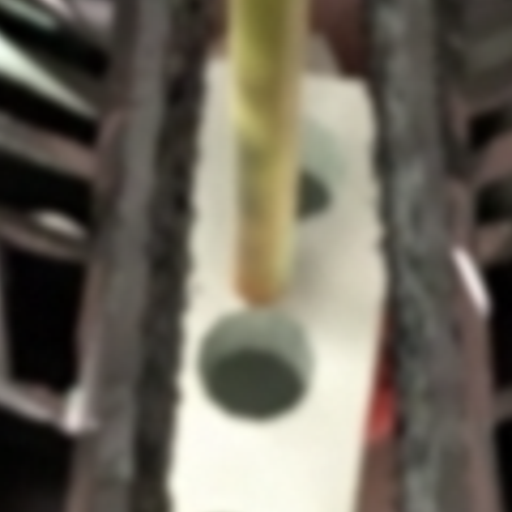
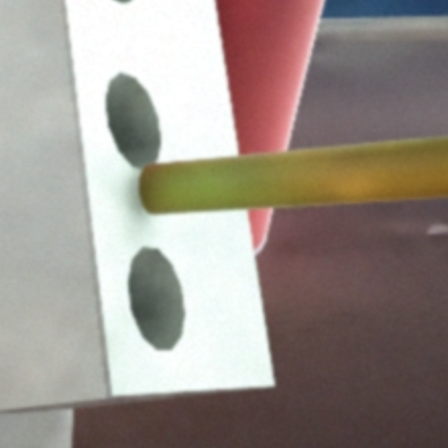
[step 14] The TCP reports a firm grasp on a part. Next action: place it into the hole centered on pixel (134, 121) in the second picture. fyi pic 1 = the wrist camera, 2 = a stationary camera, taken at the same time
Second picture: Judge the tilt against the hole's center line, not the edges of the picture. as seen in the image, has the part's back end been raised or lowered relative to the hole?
it's been lowered.
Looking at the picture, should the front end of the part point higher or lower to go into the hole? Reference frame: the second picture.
lower
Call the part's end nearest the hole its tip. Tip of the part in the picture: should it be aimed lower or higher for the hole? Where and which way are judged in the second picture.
lower
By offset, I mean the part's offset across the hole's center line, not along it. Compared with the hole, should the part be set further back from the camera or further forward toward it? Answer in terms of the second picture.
Further back
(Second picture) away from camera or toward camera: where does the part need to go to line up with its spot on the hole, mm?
away from camera, 1 mm
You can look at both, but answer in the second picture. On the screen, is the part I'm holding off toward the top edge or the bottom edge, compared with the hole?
bottom
